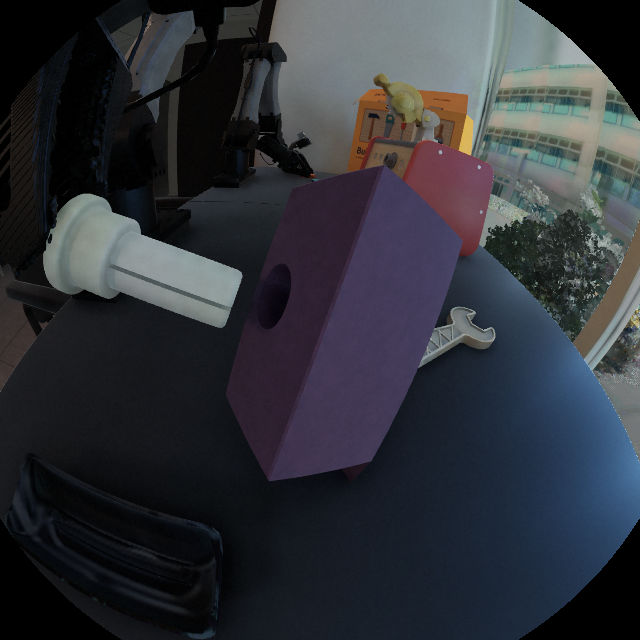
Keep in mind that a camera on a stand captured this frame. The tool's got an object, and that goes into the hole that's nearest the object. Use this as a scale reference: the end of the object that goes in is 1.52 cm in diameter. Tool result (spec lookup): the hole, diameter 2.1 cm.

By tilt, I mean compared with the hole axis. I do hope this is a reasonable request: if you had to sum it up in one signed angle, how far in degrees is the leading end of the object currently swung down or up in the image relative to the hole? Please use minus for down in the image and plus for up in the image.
-5.1°
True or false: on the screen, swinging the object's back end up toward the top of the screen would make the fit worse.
True
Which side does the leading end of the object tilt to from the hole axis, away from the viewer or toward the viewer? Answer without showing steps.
toward
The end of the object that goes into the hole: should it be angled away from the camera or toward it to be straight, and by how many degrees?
Away from the camera, 15.0°
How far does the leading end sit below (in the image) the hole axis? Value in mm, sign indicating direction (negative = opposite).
4
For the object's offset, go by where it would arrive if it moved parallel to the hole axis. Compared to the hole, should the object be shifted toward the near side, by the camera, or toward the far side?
Toward the far side, 10 mm.
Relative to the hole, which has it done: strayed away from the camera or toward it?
toward
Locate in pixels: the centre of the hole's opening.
(272, 296)
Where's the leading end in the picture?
(233, 300)
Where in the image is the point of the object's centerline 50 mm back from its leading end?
(73, 241)
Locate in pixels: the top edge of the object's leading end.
(243, 271)
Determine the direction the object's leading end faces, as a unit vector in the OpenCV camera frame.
[0.88, 0.32, 0.36]
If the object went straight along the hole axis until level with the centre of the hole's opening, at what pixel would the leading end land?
(283, 313)
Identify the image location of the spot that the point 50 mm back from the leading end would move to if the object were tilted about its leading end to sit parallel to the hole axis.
(46, 253)
